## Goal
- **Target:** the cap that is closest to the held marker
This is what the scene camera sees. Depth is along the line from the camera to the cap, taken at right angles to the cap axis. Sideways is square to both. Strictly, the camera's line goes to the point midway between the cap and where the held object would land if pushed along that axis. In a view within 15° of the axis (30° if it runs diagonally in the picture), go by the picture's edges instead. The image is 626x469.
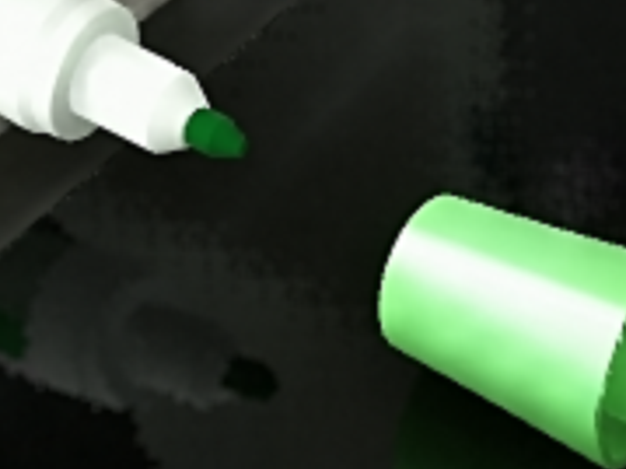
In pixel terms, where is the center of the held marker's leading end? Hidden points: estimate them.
[244, 149]
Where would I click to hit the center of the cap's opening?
[424, 271]
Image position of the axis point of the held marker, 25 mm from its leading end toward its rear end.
[53, 52]
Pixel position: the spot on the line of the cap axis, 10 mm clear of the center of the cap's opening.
[337, 233]
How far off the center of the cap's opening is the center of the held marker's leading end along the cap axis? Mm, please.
19.7 mm
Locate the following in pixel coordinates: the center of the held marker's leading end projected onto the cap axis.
[259, 199]
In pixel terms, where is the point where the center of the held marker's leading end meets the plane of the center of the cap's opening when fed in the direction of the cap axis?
[411, 218]
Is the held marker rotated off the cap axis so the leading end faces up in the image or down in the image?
down
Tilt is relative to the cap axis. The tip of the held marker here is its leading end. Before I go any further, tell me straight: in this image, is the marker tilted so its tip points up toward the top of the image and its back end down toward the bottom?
No
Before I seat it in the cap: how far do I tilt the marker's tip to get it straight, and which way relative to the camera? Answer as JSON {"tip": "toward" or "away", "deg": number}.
{"tip": "toward", "deg": 8}
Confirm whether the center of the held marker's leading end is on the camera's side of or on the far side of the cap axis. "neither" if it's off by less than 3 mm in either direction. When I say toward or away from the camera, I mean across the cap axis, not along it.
camera's side
